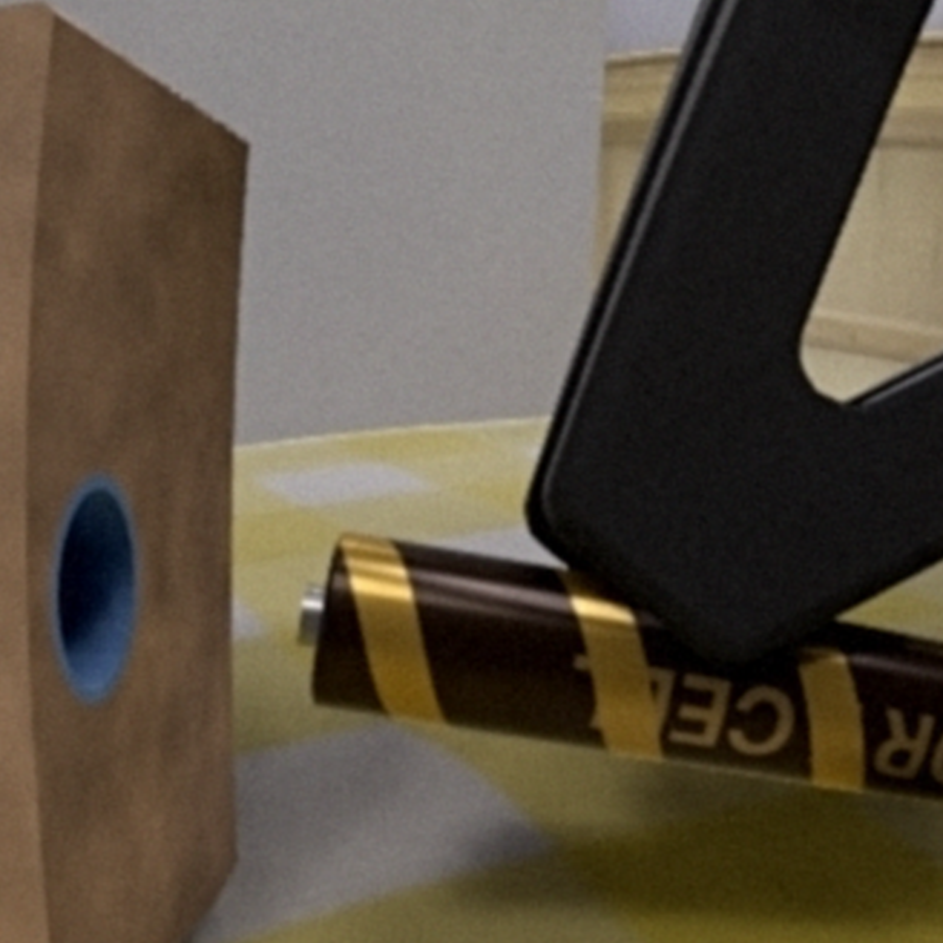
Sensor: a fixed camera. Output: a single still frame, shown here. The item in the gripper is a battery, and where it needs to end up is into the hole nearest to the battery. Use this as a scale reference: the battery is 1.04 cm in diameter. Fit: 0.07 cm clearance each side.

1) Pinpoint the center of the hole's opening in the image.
x=98, y=588
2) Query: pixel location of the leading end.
x=302, y=614
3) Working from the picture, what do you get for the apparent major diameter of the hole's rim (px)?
201
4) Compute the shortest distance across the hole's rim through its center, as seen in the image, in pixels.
76
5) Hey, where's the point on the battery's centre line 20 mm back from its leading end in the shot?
x=635, y=669
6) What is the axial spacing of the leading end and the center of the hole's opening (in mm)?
12.6
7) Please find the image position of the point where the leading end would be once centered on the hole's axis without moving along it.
x=299, y=593
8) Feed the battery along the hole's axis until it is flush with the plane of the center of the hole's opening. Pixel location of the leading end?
x=103, y=609
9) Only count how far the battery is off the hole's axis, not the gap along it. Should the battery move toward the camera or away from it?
toward
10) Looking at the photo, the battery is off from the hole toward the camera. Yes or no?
No
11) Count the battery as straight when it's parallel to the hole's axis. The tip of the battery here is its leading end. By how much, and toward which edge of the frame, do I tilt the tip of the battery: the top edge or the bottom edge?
7° toward the bottom edge
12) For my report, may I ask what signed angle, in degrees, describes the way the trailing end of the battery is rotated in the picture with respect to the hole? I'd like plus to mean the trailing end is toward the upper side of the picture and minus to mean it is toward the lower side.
-7°
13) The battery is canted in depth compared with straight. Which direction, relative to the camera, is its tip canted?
Toward the camera
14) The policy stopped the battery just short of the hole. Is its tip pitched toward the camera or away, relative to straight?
Its tip is pitched toward the camera.
